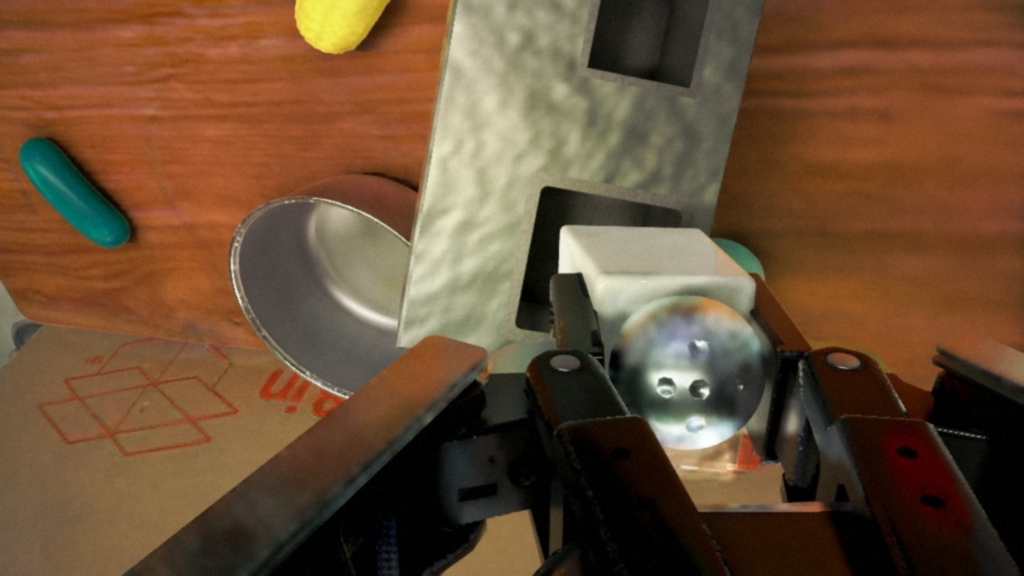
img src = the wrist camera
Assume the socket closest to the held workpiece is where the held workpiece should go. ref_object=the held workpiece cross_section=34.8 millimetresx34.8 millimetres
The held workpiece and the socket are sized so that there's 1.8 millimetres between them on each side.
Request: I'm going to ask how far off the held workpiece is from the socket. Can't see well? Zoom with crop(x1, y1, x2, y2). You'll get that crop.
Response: crop(410, 20, 930, 540)
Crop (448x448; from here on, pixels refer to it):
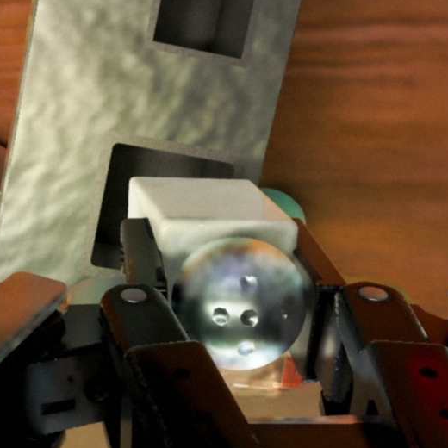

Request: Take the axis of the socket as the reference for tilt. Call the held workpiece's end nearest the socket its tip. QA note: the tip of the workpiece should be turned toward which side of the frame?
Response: Left

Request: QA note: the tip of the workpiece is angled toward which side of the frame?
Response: Right

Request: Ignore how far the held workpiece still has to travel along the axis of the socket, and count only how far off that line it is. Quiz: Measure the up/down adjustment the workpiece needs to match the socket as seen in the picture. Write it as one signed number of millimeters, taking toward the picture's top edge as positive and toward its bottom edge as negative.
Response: +3.8 mm

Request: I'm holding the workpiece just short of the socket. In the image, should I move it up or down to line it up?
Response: up

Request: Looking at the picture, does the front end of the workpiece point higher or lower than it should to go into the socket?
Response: lower

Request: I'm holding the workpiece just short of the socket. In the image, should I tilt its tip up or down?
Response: Up

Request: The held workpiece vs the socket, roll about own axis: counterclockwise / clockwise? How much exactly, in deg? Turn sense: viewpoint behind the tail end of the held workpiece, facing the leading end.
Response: counterclockwise, 9 deg

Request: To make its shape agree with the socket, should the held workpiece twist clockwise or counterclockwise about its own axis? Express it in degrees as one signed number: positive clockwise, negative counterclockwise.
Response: 9

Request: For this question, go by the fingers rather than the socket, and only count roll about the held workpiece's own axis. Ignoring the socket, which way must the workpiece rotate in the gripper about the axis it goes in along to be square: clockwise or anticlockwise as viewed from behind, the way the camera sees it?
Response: anticlockwise

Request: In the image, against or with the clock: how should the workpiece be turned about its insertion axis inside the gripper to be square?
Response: against the clock

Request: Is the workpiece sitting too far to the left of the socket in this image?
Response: No

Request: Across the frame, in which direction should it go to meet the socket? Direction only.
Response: left

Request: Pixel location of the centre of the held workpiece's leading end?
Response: (187, 238)

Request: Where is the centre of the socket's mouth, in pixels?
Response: (162, 215)

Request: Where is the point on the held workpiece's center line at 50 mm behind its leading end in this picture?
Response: (220, 280)

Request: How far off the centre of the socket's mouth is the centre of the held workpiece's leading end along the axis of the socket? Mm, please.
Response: 15.6 mm

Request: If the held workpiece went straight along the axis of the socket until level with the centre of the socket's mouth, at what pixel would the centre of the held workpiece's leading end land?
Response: (174, 226)

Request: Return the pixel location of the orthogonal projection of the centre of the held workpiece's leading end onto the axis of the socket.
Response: (174, 225)
